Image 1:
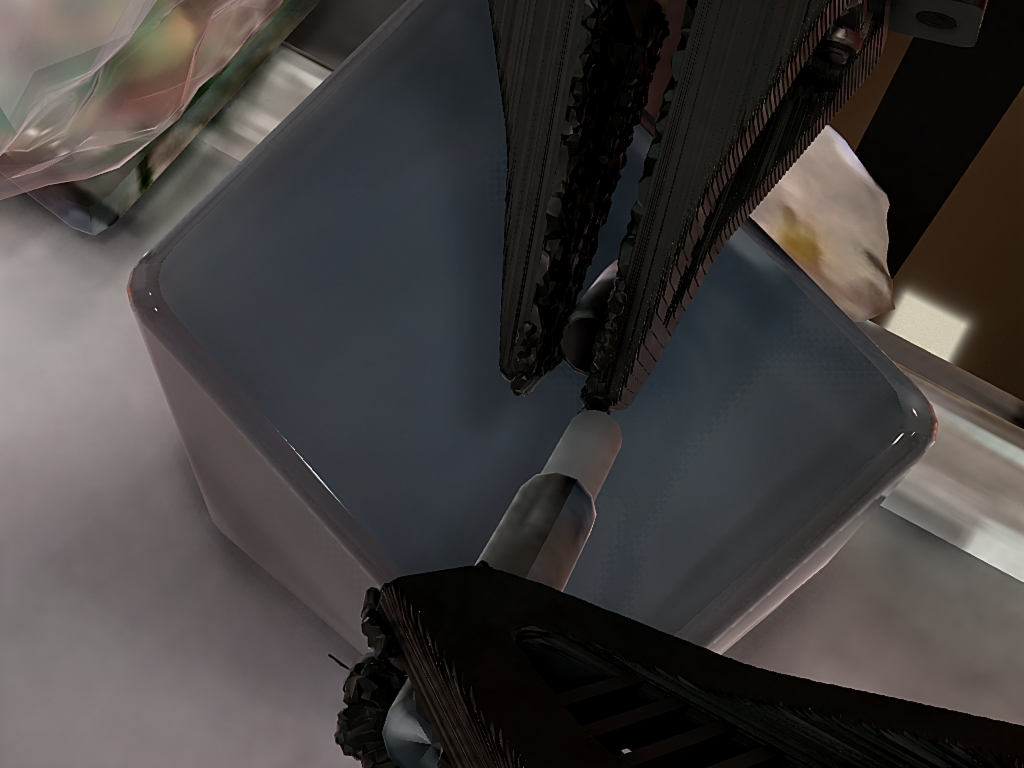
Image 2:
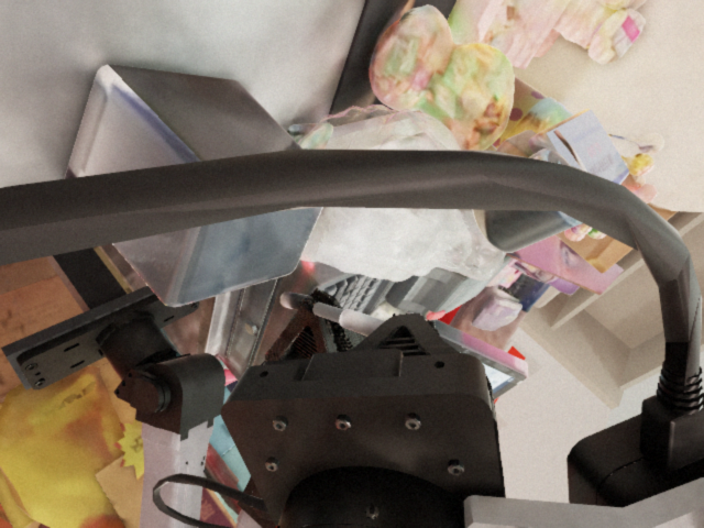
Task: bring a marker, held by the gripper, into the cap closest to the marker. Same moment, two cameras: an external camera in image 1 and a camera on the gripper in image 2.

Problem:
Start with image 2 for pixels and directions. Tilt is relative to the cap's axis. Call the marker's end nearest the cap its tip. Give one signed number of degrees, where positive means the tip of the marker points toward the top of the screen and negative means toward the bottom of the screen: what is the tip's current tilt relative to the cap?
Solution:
4
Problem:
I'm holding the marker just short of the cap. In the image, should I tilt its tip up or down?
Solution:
Down
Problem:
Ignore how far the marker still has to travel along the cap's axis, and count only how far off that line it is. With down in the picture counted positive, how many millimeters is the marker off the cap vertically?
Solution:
1.4 mm
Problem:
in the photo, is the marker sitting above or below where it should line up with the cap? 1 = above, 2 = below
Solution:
2
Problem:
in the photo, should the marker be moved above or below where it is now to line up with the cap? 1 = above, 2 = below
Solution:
1
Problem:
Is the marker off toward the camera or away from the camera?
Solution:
toward the camera
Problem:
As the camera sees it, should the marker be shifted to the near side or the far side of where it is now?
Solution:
the far side
